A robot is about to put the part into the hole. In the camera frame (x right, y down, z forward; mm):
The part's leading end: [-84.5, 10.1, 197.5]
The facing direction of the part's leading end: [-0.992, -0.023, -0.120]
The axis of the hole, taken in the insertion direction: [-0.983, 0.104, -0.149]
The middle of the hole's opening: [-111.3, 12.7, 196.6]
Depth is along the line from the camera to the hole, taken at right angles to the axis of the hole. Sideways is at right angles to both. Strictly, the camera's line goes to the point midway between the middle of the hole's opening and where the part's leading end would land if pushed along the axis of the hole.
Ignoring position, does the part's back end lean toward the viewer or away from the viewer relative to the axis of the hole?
Toward

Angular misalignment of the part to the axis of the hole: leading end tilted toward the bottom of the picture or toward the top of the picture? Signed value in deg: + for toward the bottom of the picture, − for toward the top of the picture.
-7

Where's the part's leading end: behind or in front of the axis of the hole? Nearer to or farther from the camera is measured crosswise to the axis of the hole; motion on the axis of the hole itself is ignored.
In front
